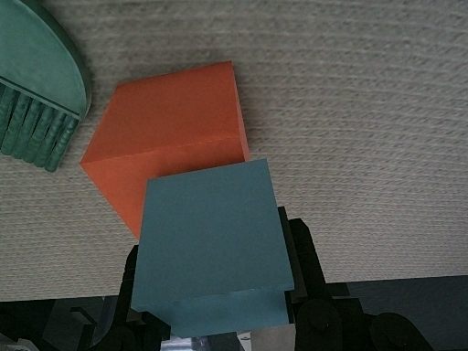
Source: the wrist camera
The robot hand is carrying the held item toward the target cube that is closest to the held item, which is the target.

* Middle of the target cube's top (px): (182, 202)
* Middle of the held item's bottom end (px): (218, 202)
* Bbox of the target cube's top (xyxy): [77, 135, 260, 247]
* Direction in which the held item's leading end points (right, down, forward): [-0.09, -0.76, 0.64]
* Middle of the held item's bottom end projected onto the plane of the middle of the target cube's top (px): (218, 193)
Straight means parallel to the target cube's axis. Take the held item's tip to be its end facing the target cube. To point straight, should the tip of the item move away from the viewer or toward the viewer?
away
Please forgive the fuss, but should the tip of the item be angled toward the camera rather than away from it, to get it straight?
No
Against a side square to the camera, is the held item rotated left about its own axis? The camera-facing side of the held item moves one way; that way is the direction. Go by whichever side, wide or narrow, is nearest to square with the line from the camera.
Yes
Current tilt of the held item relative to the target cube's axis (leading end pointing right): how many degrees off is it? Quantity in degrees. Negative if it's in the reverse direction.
-2.5
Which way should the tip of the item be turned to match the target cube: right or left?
Right
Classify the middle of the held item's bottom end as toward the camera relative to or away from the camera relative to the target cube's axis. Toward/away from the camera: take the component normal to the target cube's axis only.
Toward
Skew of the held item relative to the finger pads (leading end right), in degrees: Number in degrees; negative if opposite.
0.0
